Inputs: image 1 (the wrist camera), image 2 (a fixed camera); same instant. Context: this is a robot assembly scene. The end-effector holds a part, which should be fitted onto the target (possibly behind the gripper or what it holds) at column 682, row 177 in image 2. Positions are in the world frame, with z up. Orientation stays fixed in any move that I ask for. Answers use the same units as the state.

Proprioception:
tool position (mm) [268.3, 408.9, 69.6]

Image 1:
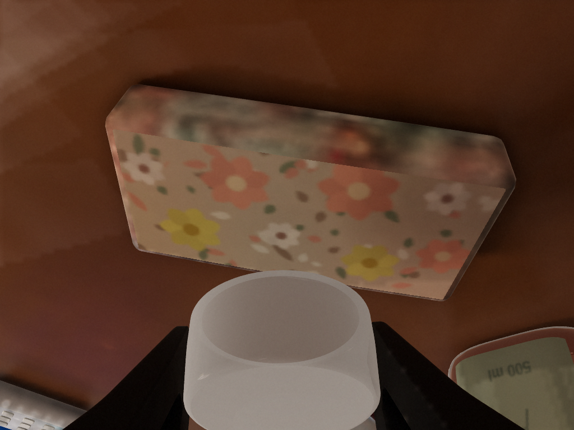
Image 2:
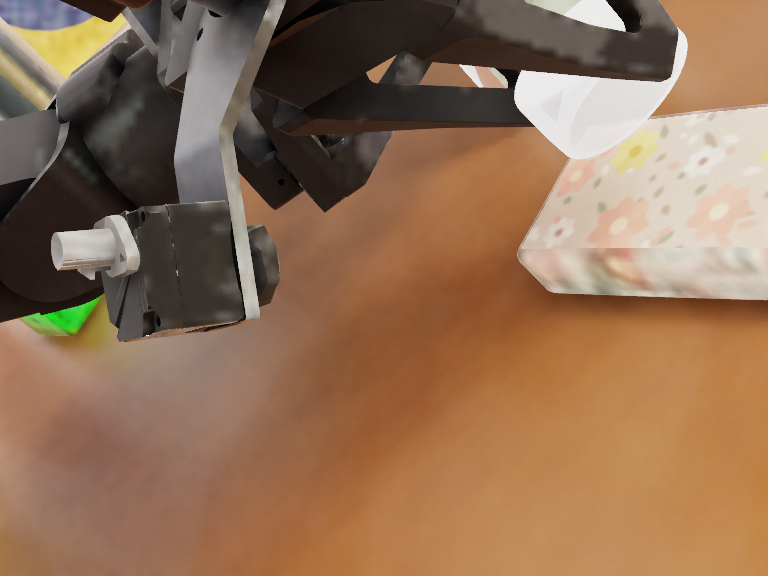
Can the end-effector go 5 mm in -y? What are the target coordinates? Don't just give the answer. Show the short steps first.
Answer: Now at [268.3, 408.9, 69.6]
Move by [0.0, -5.0, 0.0]
x: 268.3 + 0.0 = 268.3
y: 408.9 - 5.0 = 403.9
z: 69.6 + 0.0 = 69.6
=> [268.3, 403.9, 69.6]
